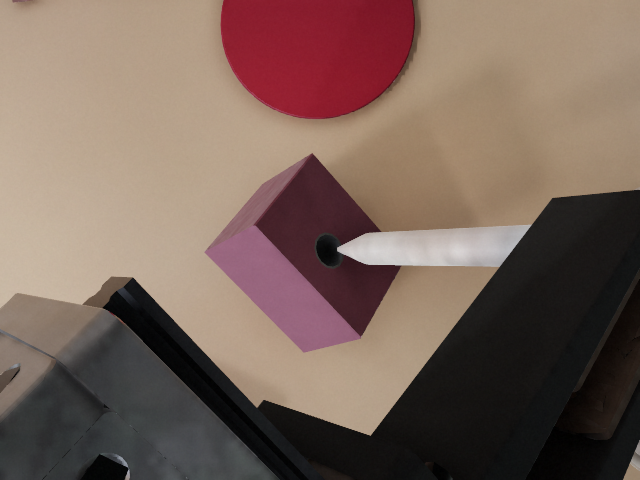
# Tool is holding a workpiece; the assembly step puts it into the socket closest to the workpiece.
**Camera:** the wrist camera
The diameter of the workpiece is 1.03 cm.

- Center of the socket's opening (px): [329, 250]
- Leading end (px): [337, 249]
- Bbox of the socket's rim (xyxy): [316, 234, 342, 266]
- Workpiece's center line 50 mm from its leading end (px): [442, 247]
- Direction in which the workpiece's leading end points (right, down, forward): [-0.56, 0.02, 0.83]
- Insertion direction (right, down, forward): [-0.61, 0.27, 0.75]
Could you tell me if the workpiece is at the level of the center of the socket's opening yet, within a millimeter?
Yes
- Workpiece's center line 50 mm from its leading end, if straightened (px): [447, 203]
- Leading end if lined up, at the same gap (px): [330, 249]
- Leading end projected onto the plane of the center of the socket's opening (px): [336, 250]
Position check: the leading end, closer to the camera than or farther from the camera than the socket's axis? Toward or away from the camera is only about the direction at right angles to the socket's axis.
Farther
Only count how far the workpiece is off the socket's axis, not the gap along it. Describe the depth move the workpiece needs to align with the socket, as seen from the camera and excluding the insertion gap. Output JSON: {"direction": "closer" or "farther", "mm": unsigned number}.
{"direction": "closer", "mm": 3.0}
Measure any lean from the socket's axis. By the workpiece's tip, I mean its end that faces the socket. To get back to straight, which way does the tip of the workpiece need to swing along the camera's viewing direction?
Toward the camera
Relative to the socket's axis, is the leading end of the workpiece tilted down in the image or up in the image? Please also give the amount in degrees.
Up, 12 degrees
